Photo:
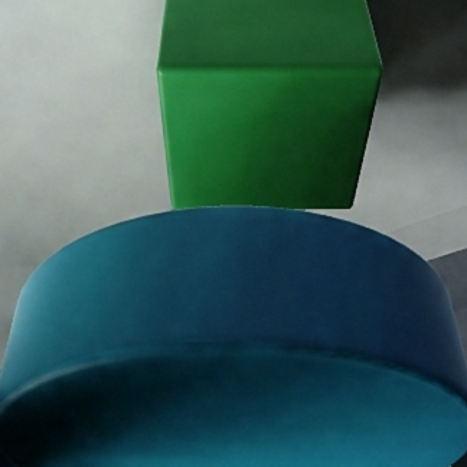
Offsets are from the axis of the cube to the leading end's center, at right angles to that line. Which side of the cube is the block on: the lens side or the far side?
the far side
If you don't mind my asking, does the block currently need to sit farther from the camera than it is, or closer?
closer
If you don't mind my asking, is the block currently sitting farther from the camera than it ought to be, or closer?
farther
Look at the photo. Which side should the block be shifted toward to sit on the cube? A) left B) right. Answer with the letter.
B
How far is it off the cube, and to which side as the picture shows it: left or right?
4.7 mm to the left
